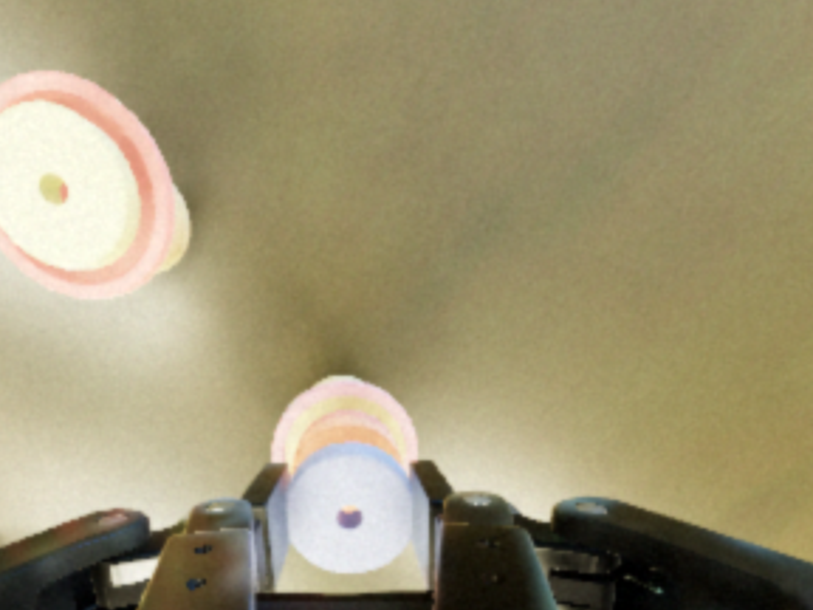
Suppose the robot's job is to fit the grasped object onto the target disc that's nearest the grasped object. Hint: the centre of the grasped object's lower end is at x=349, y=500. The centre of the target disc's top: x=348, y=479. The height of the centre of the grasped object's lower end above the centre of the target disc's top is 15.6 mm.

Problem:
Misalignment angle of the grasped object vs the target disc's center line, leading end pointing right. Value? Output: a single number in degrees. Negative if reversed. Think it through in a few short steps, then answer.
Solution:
Leading end at x=349, y=500
10 mm back along its center line: x=349, y=516
If it were straight, that would be at x=352, y=516
The difference has a component of 2.1 px left
At about 3.66 px/mm, that's 2.1 / 3.66 = 0.6 mm
Its back end leans asin(0.6 / 10) = 3° that way, so its leading end points right
Answer: +3
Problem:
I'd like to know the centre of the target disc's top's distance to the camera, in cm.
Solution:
15.0 cm
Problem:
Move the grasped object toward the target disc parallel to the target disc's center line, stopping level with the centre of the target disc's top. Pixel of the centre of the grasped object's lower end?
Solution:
x=346, y=479
